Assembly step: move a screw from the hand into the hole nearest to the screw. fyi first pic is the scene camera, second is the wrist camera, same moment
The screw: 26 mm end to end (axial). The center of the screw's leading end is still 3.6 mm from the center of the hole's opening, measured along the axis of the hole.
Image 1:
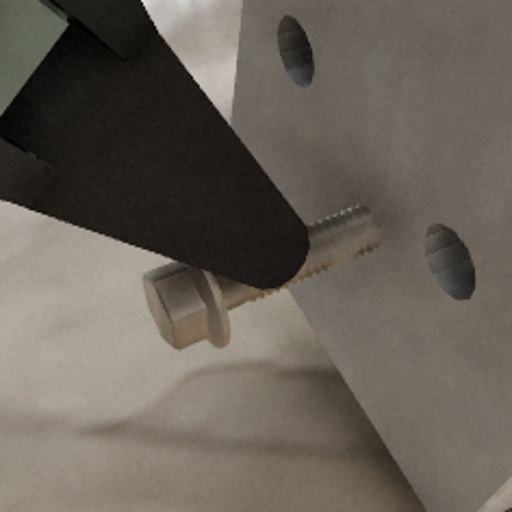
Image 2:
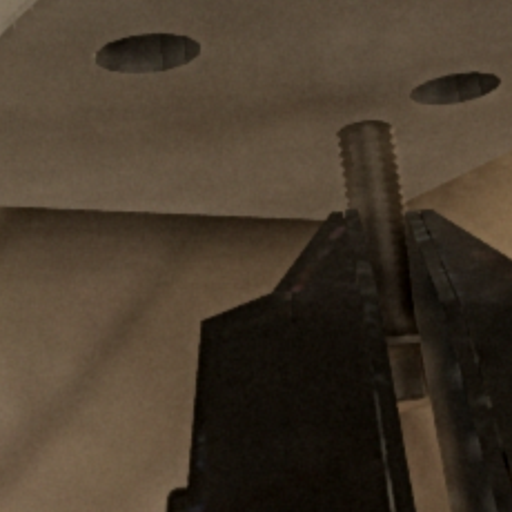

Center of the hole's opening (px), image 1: (449, 262)
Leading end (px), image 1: (370, 226)
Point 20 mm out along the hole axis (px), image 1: (291, 331)
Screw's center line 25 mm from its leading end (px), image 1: (170, 306)
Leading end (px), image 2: (364, 127)
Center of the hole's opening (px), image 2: (455, 89)
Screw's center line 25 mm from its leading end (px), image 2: (402, 390)
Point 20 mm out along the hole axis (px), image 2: (491, 286)
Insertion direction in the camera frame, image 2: [-0.14, -0.92, 0.36]
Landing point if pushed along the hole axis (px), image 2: (359, 92)
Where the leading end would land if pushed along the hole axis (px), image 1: (396, 216)

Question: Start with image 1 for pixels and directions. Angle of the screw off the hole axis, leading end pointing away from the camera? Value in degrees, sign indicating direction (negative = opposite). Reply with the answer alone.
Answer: -0.8

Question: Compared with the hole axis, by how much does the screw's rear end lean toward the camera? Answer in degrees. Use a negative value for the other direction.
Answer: -0.8

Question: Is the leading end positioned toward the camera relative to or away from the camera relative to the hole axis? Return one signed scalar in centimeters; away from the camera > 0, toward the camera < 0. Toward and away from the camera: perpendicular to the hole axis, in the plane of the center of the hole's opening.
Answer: 0.71

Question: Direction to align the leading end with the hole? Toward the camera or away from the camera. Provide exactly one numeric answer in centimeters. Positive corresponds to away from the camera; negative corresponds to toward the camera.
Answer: -0.71
